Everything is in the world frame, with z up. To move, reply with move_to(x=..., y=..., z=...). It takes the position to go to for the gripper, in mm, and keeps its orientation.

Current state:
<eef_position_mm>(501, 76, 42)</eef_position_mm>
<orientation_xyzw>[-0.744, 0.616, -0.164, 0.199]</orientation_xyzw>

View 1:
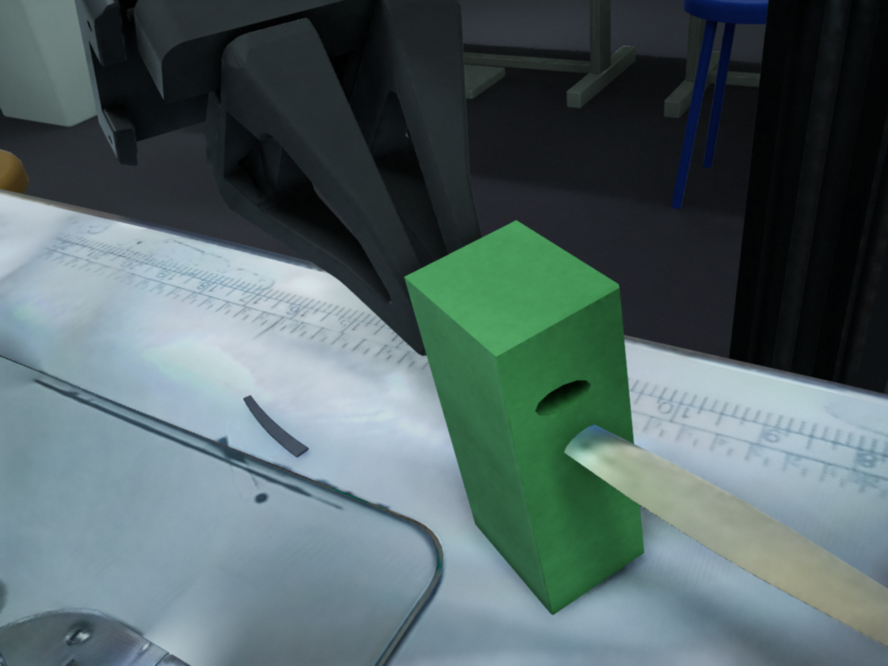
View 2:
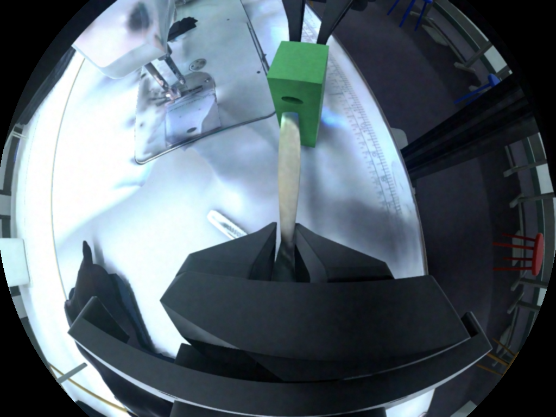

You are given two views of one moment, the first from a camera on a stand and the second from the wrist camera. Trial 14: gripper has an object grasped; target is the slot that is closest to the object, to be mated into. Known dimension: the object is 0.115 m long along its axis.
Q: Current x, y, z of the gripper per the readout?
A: (501, 76, 42)

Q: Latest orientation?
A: [-0.744, 0.616, -0.164, 0.199]

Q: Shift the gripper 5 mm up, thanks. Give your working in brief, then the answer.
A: Now at (501, 76, 42)
Move by (0, 0, 5)
x: 501 + 0 = 501
y: 76 + 0 = 76
z: 42 + 5 = 47
Answer: move_to(x=501, y=76, z=47)
